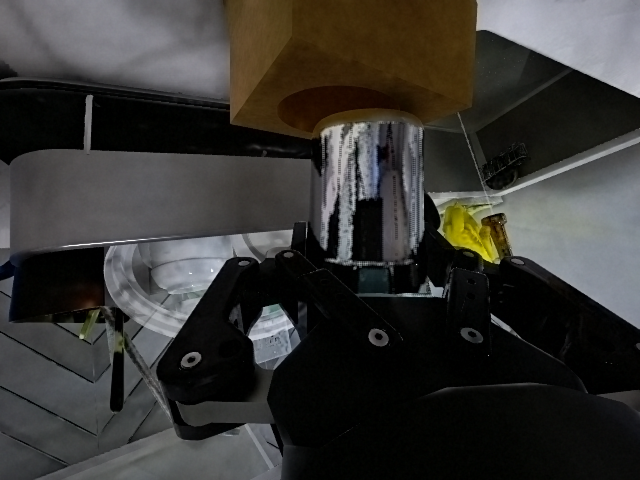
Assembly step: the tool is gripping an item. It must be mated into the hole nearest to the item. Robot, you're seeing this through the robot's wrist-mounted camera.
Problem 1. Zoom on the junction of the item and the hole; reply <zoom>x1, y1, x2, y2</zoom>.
<zoom>200, 40, 550, 390</zoom>
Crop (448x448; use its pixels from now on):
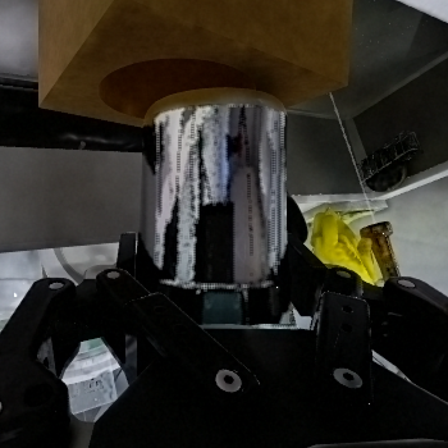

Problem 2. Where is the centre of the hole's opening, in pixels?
(175, 96)

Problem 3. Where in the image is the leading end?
(213, 107)

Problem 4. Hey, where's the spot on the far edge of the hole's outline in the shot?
(178, 121)

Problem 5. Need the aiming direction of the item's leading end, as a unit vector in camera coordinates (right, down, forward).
[0.00, -0.99, -0.13]

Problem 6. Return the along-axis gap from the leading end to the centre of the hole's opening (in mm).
4.8

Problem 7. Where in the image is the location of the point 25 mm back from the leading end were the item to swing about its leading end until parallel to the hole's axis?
(211, 168)

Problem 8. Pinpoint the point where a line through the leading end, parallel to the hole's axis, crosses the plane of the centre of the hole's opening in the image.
(213, 95)

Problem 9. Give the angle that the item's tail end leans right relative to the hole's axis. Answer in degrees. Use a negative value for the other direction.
1

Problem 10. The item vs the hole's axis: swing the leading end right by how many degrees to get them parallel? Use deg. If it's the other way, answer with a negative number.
1

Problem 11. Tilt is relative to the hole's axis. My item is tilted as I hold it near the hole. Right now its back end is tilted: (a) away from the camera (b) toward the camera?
a

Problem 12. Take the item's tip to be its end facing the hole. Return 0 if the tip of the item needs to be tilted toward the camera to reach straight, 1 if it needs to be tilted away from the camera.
1

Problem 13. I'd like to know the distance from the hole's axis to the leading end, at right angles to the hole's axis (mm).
15.6
